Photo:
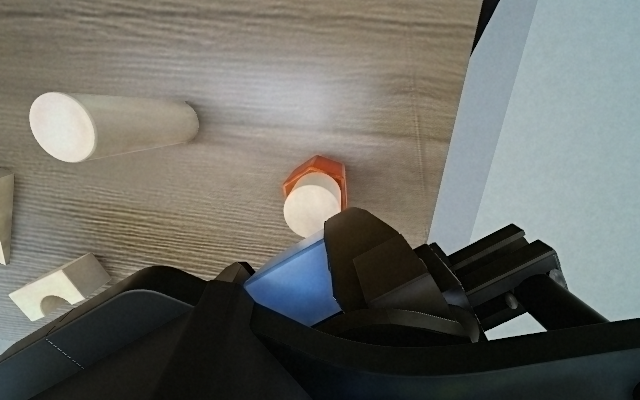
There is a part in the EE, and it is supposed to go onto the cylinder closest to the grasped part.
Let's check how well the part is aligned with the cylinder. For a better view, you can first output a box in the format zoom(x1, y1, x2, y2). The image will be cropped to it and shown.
zoom(180, 130, 450, 400)
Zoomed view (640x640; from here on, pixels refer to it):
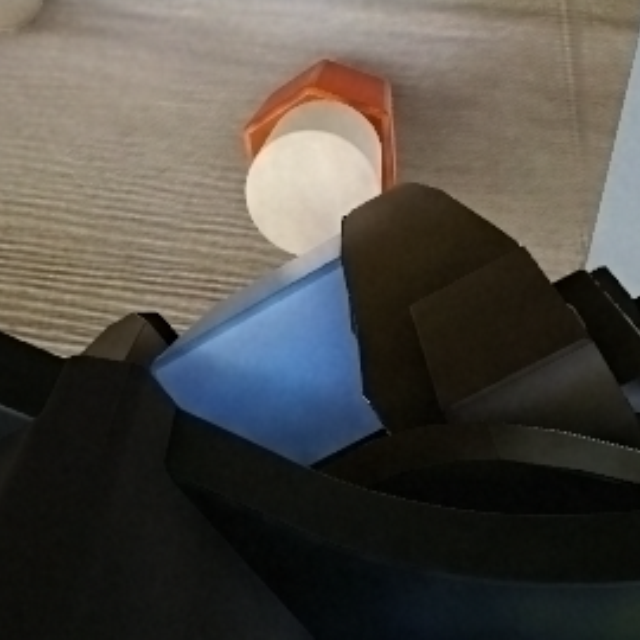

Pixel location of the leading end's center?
(327, 337)

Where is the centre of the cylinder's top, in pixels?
(312, 196)

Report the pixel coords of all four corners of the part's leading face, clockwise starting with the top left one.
(209, 306), (362, 219), (450, 369), (294, 452)

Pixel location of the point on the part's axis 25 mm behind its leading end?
(305, 398)

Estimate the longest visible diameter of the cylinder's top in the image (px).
136 px

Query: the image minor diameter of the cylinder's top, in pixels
127 px

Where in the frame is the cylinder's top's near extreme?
(326, 131)

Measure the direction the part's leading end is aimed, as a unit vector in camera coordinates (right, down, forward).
[0.11, -0.06, 0.99]

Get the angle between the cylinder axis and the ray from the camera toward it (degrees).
21.9 degrees

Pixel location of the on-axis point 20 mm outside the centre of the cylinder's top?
(300, 235)

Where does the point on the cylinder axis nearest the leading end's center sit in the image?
(286, 279)

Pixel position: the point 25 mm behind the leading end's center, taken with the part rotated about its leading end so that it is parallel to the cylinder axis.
(310, 444)

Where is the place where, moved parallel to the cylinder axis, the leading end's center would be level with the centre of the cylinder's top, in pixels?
(343, 242)

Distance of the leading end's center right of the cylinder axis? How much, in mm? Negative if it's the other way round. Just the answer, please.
9

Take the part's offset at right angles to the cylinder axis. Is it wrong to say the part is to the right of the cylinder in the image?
No

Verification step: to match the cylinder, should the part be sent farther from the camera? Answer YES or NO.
NO

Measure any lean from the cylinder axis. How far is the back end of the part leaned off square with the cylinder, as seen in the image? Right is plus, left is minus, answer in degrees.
-4.7°

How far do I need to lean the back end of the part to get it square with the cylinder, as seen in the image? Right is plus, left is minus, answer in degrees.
4.7°

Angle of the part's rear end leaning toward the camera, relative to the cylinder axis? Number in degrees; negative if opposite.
14.1
